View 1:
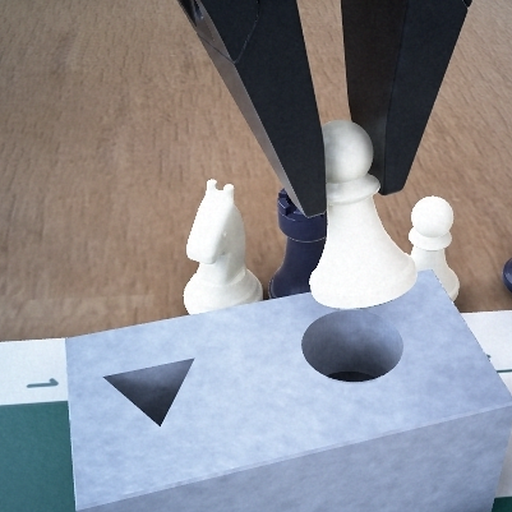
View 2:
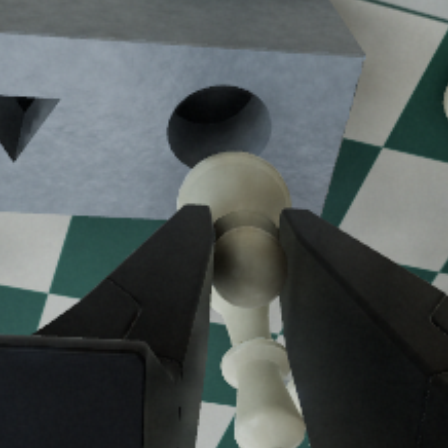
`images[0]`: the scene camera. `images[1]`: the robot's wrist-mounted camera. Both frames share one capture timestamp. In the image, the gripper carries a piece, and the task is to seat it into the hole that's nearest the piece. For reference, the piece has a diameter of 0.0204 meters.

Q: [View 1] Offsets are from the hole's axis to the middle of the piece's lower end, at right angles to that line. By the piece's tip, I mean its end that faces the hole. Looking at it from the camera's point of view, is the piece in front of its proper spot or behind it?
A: front

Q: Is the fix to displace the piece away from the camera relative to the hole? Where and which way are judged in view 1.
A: Yes

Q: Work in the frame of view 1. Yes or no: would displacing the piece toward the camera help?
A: No

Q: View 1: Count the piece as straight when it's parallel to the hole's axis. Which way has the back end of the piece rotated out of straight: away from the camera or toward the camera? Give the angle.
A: Away from the camera, 15.3°

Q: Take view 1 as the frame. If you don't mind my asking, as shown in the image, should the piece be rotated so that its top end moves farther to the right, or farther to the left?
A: Its top end should move 11.8° farther to the right.

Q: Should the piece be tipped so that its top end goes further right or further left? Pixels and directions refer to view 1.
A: right

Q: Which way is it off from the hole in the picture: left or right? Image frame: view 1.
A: Right
